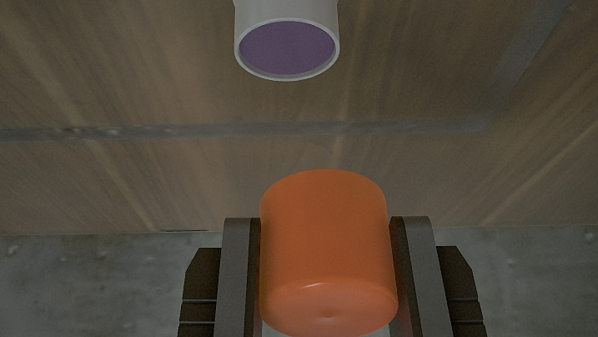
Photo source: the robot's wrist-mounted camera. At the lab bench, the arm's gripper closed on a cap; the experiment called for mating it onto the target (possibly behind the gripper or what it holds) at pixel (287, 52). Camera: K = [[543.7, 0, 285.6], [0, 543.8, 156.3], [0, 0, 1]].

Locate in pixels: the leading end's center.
(322, 207)

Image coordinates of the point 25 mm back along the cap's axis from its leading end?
(328, 317)

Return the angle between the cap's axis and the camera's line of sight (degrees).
55°

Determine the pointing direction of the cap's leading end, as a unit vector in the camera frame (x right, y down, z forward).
[-0.01, -0.76, 0.65]

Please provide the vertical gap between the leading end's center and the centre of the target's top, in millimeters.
36.3 mm

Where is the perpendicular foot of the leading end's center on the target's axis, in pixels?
(290, 197)

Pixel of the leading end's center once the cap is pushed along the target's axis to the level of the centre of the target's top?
(315, 67)

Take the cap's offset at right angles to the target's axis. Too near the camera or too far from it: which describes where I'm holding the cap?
Too far from it.

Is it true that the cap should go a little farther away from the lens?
No

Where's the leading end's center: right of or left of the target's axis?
right

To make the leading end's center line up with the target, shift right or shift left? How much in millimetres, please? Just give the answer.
left, 6.7 mm

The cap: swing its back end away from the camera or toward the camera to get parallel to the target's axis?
away

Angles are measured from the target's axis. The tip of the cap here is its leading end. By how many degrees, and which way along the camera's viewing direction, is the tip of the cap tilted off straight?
15° away from the camera
